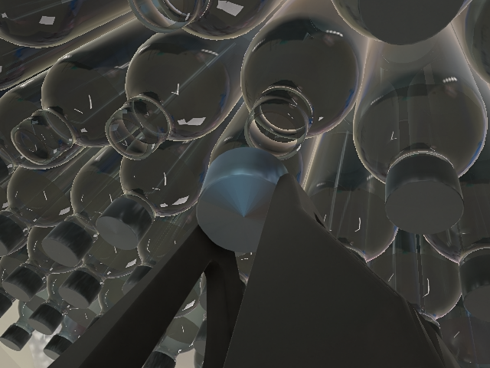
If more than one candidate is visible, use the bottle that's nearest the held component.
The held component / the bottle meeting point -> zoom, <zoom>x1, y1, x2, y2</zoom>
<zoom>170, 50, 380, 260</zoom>
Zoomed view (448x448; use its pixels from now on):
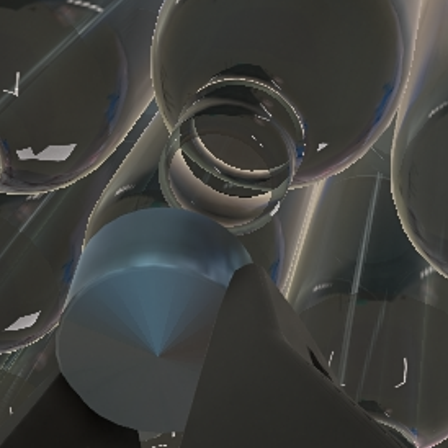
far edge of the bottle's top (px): (196, 229)
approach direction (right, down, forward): [0.30, -0.60, 0.74]
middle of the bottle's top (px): (219, 182)
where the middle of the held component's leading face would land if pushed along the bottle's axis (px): (222, 172)
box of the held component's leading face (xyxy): [74, 207, 258, 364]
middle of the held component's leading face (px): (165, 290)
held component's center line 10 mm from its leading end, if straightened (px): (145, 333)
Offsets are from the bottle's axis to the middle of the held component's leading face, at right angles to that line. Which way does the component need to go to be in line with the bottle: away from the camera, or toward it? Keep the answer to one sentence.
It needs to go away from the camera.
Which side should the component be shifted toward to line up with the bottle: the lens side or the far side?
the far side
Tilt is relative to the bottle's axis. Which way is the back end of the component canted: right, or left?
It's canted right.
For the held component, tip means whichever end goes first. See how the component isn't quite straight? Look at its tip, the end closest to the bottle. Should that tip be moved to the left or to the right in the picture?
Right
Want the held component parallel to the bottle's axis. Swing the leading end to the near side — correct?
yes
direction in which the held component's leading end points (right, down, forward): [0.07, -0.51, 0.85]
